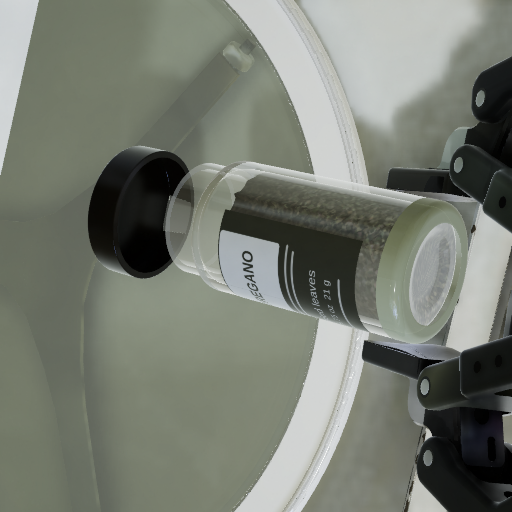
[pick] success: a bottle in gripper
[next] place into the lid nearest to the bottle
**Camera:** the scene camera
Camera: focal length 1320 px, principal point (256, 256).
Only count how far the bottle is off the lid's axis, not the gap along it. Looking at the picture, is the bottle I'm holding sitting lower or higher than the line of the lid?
higher

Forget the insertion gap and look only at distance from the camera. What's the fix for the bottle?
Move it toward the camera.

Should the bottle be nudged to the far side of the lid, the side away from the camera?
No

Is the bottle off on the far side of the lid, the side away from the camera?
Yes

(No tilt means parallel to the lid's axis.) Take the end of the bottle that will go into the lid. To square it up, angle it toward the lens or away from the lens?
Toward the lens

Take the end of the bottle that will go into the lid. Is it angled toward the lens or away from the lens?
Away from the lens

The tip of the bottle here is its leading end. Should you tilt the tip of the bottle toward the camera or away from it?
toward
